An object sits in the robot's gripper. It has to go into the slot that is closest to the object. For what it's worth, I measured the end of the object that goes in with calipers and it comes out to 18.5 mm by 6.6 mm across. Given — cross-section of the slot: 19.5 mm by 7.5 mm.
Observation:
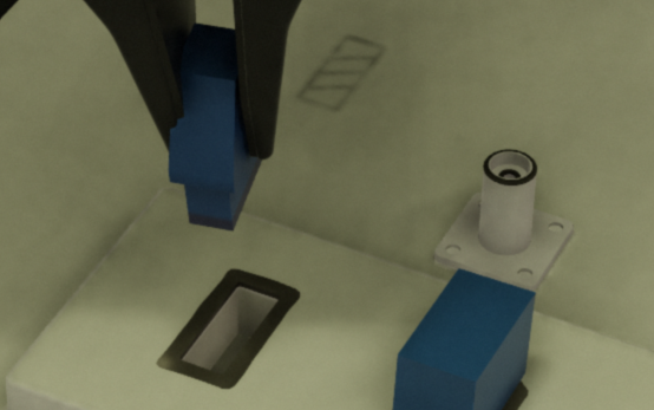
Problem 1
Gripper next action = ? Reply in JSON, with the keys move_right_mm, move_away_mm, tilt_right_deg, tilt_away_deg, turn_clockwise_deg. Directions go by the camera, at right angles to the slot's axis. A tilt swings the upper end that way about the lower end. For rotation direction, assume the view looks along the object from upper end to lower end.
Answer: {"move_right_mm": 0.0, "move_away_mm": 0.3, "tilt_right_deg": 5, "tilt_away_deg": 6, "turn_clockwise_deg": 10}

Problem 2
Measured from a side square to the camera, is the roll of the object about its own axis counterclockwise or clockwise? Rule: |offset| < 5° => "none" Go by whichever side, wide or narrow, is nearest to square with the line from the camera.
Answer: Clockwise

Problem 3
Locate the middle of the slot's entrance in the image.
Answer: (230, 327)

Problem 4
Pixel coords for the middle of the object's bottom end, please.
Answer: (230, 181)

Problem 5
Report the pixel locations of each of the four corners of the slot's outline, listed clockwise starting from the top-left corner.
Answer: (238, 280), (282, 295), (222, 375), (177, 359)

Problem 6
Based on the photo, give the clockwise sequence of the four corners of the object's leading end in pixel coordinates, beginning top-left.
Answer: (227, 132), (270, 139), (233, 231), (188, 223)

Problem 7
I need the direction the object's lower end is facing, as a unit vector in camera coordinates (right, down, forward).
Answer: [0.05, 0.66, 0.75]

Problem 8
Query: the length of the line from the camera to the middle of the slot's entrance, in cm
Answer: 45.8 cm

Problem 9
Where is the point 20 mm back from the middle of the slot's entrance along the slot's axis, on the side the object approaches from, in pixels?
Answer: (230, 226)

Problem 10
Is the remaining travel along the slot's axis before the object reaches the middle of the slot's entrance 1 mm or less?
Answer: No

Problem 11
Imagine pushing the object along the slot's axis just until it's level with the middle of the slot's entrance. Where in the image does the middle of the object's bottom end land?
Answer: (230, 328)

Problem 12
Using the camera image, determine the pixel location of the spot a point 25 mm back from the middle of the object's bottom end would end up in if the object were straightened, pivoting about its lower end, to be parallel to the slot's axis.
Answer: (230, 42)
